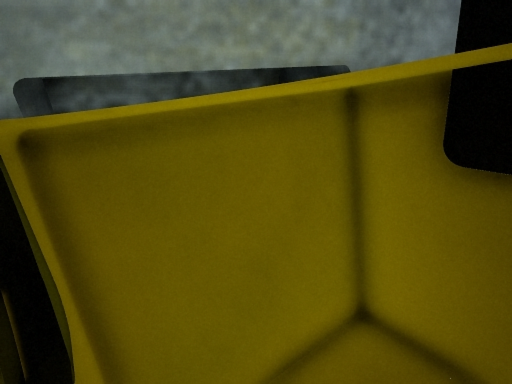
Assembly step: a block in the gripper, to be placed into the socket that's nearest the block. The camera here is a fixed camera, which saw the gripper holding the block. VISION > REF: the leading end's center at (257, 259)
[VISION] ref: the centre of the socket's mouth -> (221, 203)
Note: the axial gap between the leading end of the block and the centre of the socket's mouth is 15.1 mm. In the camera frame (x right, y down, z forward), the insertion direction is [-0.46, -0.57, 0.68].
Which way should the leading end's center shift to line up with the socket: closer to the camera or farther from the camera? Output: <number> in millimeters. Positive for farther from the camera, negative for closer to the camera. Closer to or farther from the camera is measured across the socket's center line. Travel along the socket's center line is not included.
-0.3
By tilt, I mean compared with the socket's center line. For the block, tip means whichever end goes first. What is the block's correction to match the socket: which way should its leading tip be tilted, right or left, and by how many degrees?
Right, 16 degrees
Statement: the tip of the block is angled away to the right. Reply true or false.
false
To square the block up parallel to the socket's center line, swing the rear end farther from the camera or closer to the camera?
Farther
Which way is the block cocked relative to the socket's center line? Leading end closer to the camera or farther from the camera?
Farther
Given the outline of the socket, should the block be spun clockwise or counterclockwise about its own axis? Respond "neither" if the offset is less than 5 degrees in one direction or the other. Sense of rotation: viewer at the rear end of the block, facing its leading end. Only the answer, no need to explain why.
neither
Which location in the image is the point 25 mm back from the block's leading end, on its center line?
(404, 354)
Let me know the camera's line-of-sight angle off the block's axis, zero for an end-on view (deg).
41 degrees
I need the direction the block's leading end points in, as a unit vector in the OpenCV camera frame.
[-0.55, -0.16, 0.82]
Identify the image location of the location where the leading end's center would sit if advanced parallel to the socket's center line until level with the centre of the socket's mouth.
(222, 204)
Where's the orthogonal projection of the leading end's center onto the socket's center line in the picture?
(256, 259)
